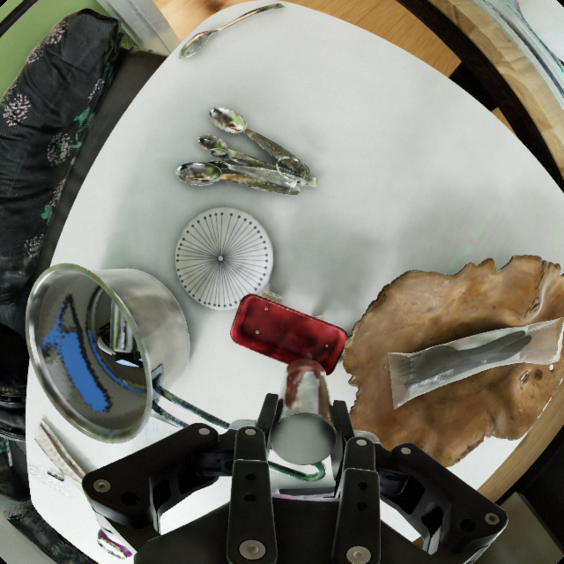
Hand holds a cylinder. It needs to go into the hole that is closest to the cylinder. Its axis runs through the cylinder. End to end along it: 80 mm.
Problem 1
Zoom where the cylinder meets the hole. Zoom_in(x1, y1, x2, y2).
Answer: zoom_in(160, 220, 430, 490)
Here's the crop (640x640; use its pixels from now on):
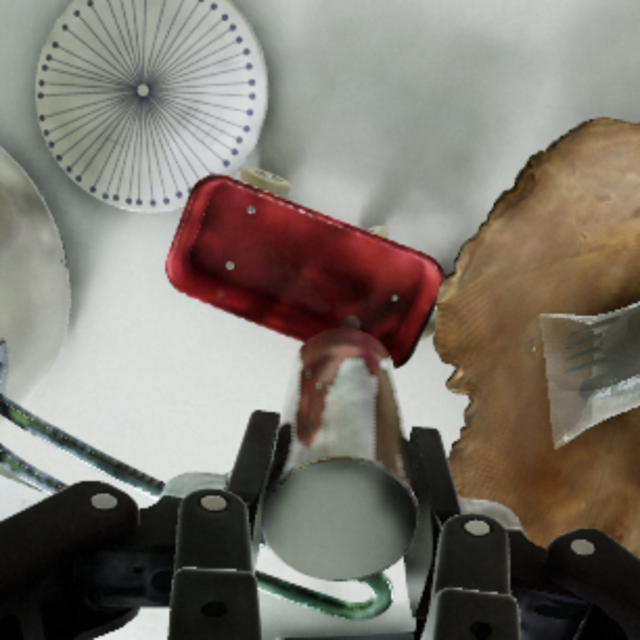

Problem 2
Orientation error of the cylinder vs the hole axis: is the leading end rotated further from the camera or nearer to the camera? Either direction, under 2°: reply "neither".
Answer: further

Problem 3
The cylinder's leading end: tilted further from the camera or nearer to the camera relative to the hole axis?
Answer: further

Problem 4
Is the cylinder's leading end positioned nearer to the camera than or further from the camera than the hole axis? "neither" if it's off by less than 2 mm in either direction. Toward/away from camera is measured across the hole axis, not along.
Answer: further

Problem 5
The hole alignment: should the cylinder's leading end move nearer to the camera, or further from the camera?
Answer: nearer
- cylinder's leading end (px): (342, 375)
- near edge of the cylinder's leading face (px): (348, 327)
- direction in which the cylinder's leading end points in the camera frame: [0.08, -0.04, 1.00]

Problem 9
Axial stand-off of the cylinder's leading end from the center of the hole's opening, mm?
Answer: Can't tell exactly at this size: roughly 34 to 59 mm. A closer look would help.
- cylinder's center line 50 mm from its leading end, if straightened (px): (340, 461)
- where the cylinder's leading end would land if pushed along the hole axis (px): (343, 331)
